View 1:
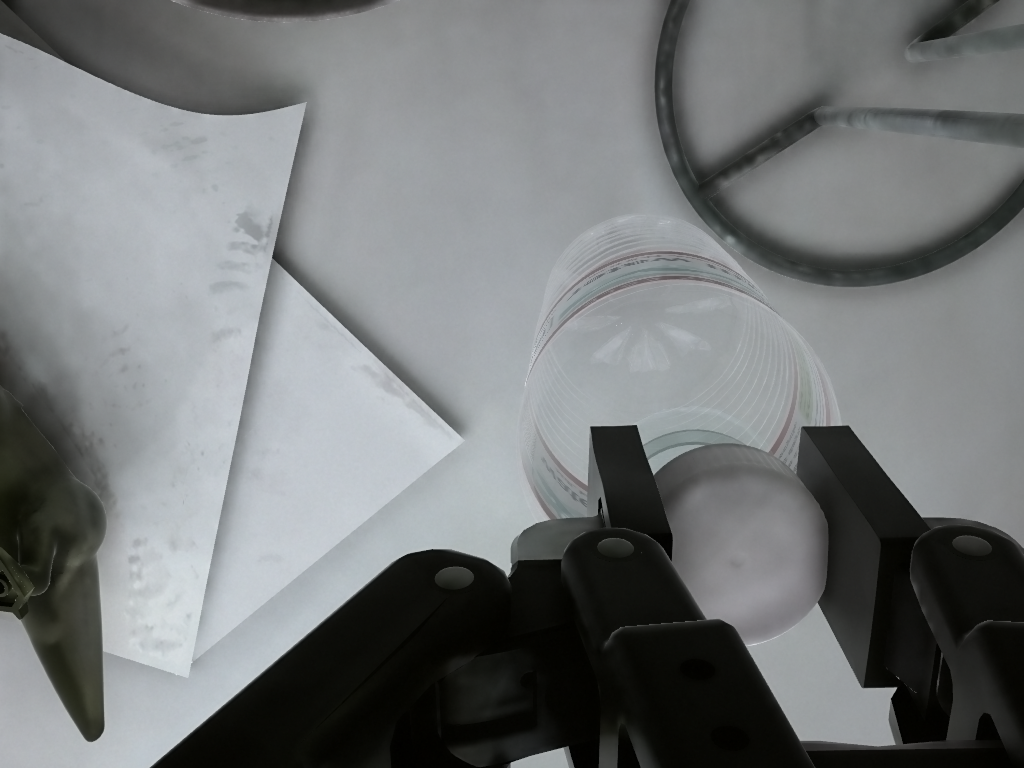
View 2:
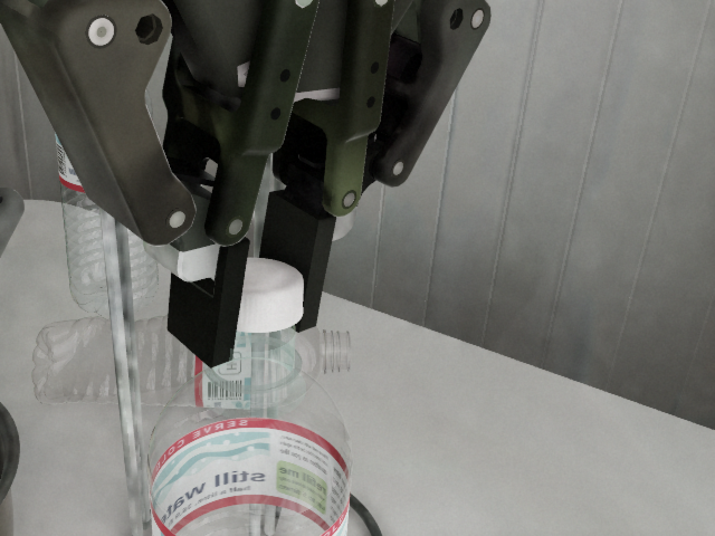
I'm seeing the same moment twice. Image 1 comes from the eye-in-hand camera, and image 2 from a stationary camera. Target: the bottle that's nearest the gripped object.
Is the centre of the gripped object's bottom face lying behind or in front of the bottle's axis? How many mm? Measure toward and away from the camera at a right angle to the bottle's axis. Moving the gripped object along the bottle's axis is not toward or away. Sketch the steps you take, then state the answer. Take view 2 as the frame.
View 2: leading end at (254, 310), bottle at (253, 361)
View 1: leading end at (722, 533), bottle at (693, 515)
Let g be the gap along the axis, d the offset away from view 2's camera, and s the offset to the right in view 2
s ≈ 0.1 mm
In view 2 it looks 14.3 mm out along the axis: 0.83 g + 0.56 d = 14.3
In view 1 it looks 3.5 mm across the axis (right is positive): 0.83 d + 0.55 s = 3.5
Solving: g = 14.4 mm, d = 4.2 mm
Final answer: 4.2 mm behind
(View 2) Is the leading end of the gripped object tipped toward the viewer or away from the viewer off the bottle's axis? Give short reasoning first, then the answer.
If it were straight, the gripped object would be seen about 59° from end-on
It's seen about 64° from end-on
Its rear end leans 64 - 59 = 5° away from the viewer, so its leading end points toward the viewer
Final answer: Toward
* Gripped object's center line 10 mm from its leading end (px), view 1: (736, 557)
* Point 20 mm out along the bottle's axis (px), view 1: (707, 567)
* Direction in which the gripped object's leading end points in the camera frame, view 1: [-0.01, -0.20, 0.98]
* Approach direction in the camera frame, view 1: [0.06, -0.26, 0.96]
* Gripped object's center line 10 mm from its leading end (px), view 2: (255, 278)
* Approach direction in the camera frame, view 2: [-0.08, 0.88, 0.46]
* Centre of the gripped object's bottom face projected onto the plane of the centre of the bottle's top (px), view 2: (253, 353)
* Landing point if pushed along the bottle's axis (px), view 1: (711, 497)
